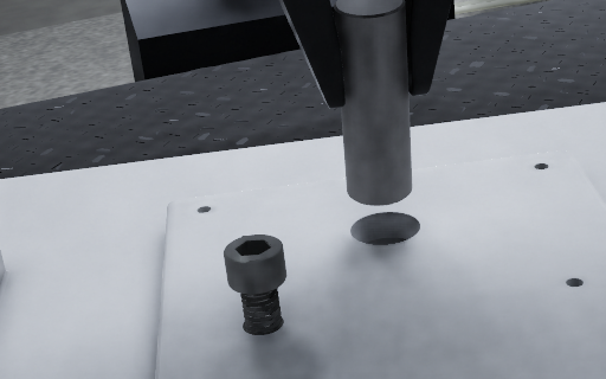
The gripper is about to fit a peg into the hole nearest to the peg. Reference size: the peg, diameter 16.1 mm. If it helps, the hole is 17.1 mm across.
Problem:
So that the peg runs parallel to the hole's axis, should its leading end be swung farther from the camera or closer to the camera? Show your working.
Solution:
If it were straight, the peg would be seen about 64° from end-on
It's seen about 59° from end-on
Its top leans 64 - 59 = 5° closer to the camera, so its leading end points farther from the camera
So: closer

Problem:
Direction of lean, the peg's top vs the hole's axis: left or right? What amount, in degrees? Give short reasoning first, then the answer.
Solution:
Leading end at (379, 189)
30 mm back along its center line: (373, 79)
If it were straight, that would be at (369, 75)
The difference has a component of 3.9 px right
At about 4.28 px/mm, that's 3.9 / 4.28 = 0.9 mm
Its top leans asin(0.9 / 30) = 2° that way, so its leading end points left
So: 2° right

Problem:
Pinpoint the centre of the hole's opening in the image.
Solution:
(385, 227)

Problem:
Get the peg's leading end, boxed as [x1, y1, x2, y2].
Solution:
[347, 173, 412, 207]

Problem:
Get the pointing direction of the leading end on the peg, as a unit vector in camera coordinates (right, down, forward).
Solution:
[0.08, 0.86, 0.51]

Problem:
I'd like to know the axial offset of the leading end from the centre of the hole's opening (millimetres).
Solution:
10.4

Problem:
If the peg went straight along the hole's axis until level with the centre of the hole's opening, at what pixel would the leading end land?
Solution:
(382, 227)

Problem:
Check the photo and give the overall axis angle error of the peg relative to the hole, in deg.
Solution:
5
